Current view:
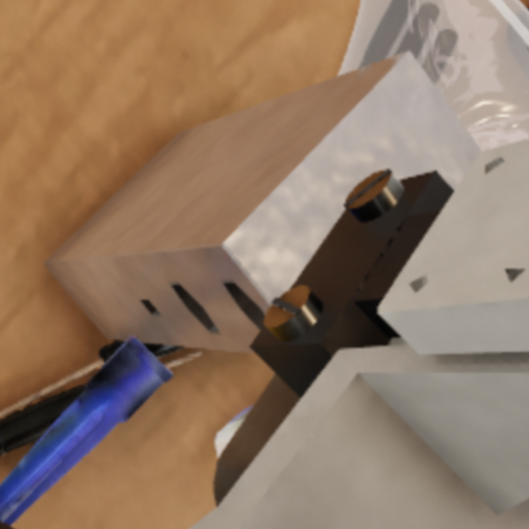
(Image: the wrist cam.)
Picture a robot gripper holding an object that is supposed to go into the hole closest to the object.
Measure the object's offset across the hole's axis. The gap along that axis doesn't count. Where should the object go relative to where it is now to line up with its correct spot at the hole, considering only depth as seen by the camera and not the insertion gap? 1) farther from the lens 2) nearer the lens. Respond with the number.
1
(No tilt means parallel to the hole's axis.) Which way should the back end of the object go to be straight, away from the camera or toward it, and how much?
Toward the camera, 17 degrees.
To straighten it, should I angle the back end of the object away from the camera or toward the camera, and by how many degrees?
Toward the camera, 17 degrees
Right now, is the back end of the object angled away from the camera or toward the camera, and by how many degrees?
Away from the camera, 17 degrees
